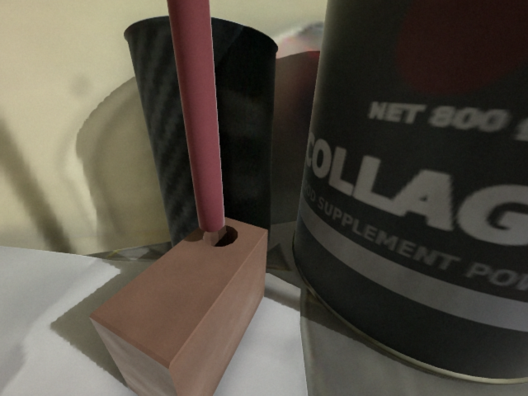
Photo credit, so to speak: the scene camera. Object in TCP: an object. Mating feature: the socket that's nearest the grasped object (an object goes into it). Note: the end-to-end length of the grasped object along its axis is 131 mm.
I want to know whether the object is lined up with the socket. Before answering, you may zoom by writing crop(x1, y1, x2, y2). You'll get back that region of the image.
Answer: crop(120, 160, 280, 320)
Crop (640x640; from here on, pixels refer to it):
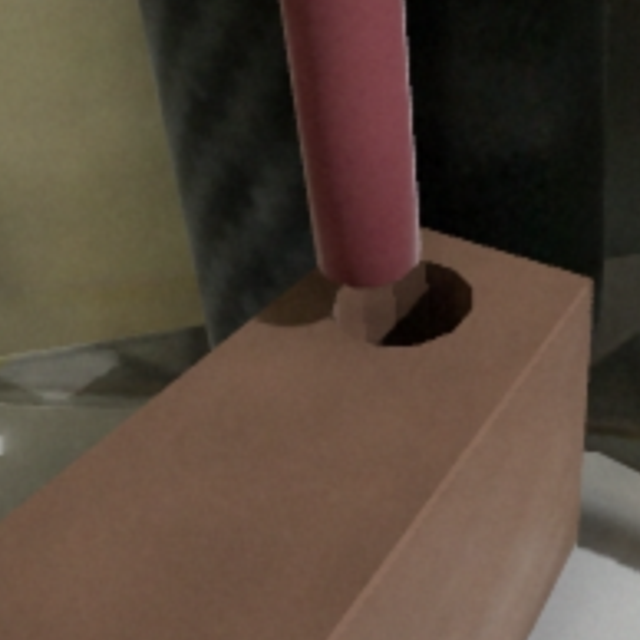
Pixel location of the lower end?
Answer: (371, 265)
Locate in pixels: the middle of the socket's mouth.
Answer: (404, 300)
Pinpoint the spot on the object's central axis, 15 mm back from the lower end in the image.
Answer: (355, 111)
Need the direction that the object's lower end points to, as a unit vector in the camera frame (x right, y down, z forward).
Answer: [-0.03, 0.87, 0.49]
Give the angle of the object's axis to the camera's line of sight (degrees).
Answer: 54
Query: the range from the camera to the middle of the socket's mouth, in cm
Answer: 8.3 cm
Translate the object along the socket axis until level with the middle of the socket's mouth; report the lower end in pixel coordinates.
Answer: (376, 325)
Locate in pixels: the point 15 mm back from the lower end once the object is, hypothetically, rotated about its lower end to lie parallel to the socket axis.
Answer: (356, 110)
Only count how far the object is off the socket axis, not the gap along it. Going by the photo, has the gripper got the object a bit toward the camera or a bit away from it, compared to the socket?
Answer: A bit toward the camera, 3.2 mm.
